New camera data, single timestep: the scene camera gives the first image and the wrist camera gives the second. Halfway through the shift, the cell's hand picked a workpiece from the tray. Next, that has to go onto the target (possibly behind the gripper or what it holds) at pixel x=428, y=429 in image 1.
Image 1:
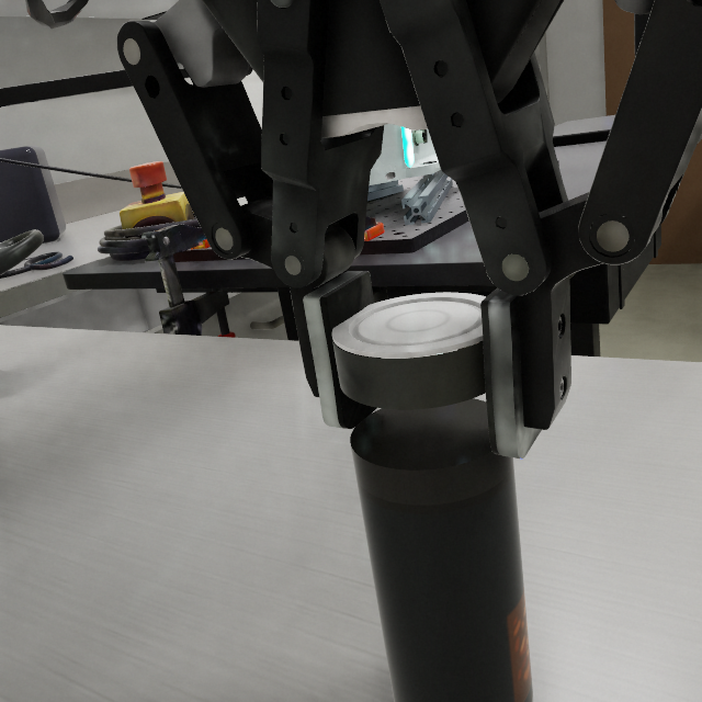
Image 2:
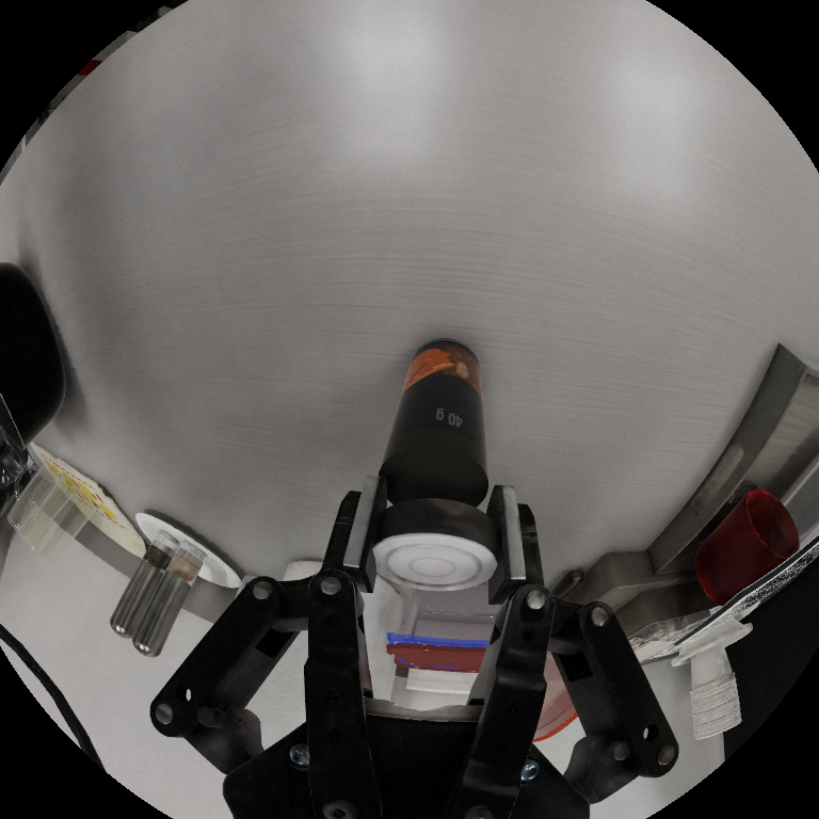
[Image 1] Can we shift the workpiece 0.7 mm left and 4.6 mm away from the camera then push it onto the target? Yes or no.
Yes. It's already straight, so go ahead.
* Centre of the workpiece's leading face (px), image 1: (424, 370)
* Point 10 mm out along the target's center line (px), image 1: (424, 392)
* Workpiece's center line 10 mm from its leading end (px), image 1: (419, 331)
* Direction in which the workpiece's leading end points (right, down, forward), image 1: [0.15, 0.92, 0.35]
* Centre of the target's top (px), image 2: (432, 487)
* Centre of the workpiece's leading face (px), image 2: (435, 534)
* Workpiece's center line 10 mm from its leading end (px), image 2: (433, 560)
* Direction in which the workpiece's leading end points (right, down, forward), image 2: [0.12, -0.60, 0.79]
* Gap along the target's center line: 17.7 mm
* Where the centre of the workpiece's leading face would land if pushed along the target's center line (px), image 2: (439, 494)
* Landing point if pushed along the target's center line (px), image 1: (432, 437)
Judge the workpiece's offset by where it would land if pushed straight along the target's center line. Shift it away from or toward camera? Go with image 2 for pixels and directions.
Toward
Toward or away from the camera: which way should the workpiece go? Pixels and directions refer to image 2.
Toward the camera
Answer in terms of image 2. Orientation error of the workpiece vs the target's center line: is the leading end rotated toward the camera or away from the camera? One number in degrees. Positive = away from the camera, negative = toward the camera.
-1.1
